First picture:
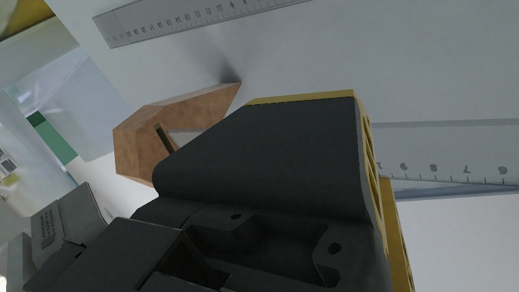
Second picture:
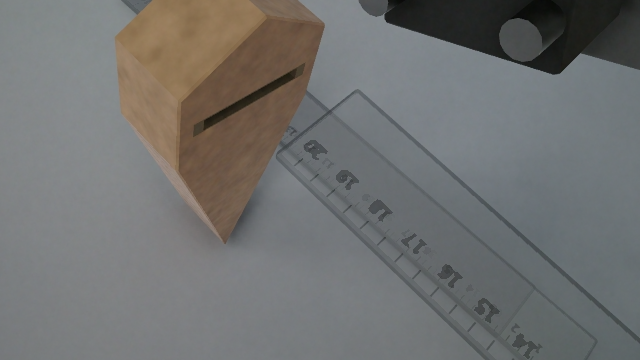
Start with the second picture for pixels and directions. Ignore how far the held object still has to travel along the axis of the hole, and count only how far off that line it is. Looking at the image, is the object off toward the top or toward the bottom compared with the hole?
It's off toward the top of the image.
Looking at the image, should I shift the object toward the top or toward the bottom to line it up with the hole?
Shift it toward the bottom of the image.
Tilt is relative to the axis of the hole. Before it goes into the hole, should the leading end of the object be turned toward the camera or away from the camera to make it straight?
away
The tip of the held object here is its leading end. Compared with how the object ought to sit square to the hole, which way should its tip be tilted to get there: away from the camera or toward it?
Away from the camera
